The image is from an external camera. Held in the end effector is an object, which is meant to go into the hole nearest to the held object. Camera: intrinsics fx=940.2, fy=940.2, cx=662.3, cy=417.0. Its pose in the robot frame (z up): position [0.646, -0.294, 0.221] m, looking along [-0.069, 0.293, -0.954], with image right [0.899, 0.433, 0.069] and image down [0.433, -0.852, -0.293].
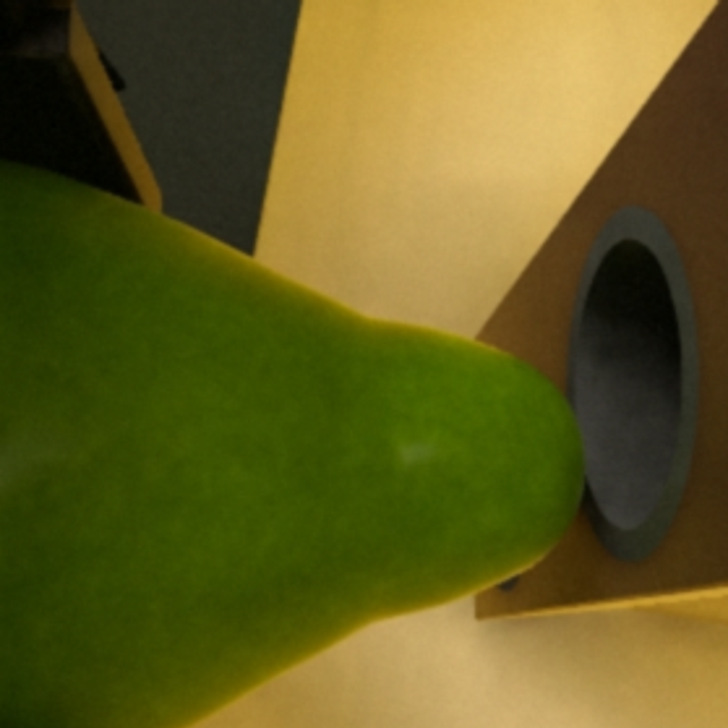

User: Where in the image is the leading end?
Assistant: [575, 462]
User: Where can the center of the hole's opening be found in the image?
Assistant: [621, 384]
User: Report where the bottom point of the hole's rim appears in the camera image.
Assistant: [622, 529]
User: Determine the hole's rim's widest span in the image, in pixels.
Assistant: 289 px
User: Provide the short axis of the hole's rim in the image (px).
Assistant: 107 px
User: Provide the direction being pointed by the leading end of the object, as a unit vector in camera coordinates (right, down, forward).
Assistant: [0.91, -0.01, 0.41]
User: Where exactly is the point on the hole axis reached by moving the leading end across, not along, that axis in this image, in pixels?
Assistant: [596, 384]
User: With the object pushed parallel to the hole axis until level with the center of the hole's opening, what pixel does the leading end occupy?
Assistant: [598, 462]
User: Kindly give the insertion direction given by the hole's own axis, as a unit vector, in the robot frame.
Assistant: [0.79, 0.52, -0.32]
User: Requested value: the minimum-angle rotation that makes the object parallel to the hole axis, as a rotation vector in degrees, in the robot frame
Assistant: [0, 0, 0]
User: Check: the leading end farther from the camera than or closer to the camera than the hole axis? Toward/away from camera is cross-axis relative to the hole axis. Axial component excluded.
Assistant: farther
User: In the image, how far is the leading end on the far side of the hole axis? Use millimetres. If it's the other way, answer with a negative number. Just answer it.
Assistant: 8.6
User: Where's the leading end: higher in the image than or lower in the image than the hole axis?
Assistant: lower
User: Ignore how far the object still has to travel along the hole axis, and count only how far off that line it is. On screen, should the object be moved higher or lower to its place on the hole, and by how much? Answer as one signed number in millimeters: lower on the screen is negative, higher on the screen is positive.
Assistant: +10.2 mm
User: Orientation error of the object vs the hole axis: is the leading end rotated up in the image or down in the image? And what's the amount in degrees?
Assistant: up, 0.4°
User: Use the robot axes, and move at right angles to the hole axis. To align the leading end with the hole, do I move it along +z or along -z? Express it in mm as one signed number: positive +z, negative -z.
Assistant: 10.7
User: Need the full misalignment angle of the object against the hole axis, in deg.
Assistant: 0.4°
